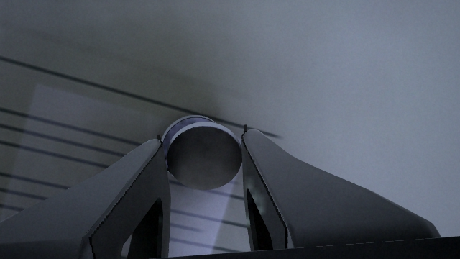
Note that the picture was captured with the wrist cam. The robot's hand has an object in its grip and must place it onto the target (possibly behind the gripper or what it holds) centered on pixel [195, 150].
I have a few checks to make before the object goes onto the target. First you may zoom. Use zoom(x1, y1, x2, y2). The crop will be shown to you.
zoom(130, 70, 270, 210)
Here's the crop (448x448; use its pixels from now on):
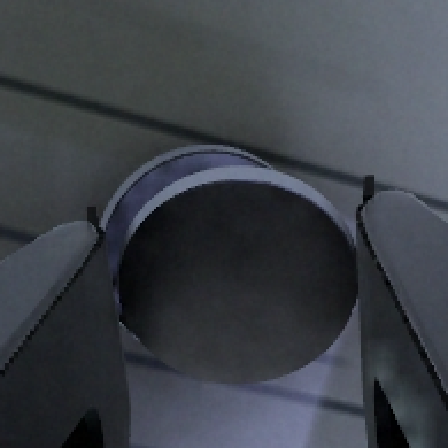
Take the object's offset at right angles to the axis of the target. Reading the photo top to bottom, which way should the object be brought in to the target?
Toward the bottom
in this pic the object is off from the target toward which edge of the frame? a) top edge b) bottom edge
a
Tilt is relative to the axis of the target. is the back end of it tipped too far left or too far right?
left
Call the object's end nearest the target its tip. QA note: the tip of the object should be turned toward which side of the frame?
Left
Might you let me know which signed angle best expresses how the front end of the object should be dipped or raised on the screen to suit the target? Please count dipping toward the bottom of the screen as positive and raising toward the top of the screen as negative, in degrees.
+15°
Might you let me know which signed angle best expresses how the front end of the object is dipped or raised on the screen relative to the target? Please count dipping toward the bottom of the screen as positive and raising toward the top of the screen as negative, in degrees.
-15°
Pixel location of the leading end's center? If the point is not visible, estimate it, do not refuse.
x=238, y=265
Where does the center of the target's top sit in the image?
x=207, y=256
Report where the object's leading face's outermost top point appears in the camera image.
x=237, y=160
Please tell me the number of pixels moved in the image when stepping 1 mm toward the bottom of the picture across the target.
10.7
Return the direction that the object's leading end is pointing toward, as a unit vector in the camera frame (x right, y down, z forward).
[-0.06, -0.47, 0.88]
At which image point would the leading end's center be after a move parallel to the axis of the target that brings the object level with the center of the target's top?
x=207, y=231
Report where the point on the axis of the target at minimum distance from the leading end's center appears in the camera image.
x=238, y=292
